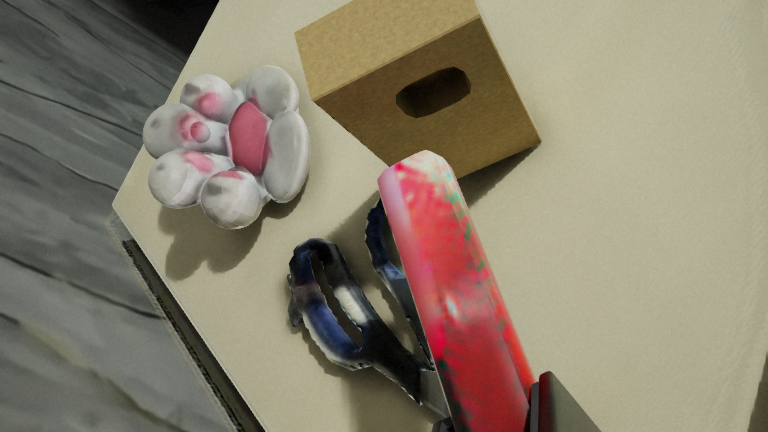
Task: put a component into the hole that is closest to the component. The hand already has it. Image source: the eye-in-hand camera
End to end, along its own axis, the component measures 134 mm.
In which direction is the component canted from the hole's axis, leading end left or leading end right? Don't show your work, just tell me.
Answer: left
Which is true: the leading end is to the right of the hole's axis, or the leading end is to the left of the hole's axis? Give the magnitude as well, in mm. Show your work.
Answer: Leading end at (411, 167), hole at (433, 93)
Gap along the axis ≈ 21.0 mm
Pushed straight in, it lands at (393, 110)
Its miss has a component of 43.7 px left
Scale that way ≈ 3.21 px/mm
Offset = 43.7 / 3.21 = 13.6 mm
So: 13.6 mm left
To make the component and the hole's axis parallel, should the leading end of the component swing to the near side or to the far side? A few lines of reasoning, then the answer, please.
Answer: If it were straight, the component would be seen about 64° from end-on
It's seen about 57° from end-on
Its rear end leans 64 - 57 = 7° to the near side, so its leading end points to the far side
So: near side
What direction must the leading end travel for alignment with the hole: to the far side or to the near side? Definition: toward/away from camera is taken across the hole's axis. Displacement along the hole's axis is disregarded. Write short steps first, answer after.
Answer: Leading end at (411, 167), hole at (433, 93)
Gap along the axis ≈ 21.0 mm
Pushed straight in, it lands at (393, 110)
Its miss has a component of 2.1 px to the far side
Scale that way ≈ 1.71 px/mm
Offset = 2.1 / 1.71 = 1.2 mm
So: near side
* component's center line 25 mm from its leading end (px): (436, 237)
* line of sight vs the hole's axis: 58°
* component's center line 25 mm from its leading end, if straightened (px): (435, 242)
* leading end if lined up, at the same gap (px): (454, 151)
